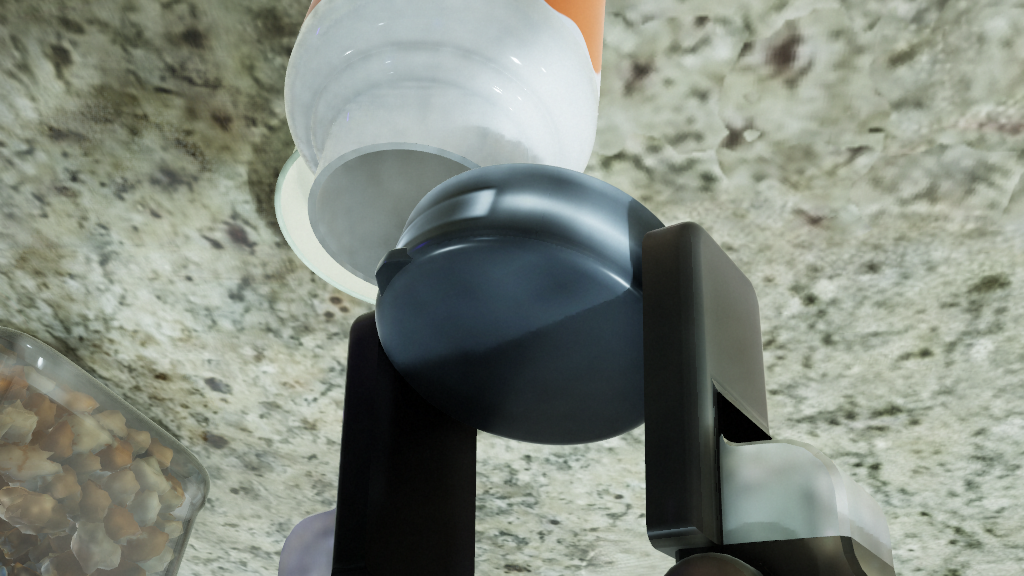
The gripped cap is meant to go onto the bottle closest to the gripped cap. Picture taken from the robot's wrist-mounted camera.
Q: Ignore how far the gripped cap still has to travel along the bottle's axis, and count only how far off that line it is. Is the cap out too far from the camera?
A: No

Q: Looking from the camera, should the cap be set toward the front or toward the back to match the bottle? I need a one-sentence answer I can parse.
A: It should be set toward the back.

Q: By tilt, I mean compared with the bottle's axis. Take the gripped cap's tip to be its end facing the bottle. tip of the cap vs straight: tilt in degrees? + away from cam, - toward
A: +2°

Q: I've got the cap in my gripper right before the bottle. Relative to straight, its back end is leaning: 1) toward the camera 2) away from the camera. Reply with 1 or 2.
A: 1

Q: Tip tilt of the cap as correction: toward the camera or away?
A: As correction, the tip should be tilted 2° toward the camera.

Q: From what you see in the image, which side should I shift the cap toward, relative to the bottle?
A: The left

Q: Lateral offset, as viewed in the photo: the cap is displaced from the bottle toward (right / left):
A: Right

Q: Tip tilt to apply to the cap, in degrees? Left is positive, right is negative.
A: +7°
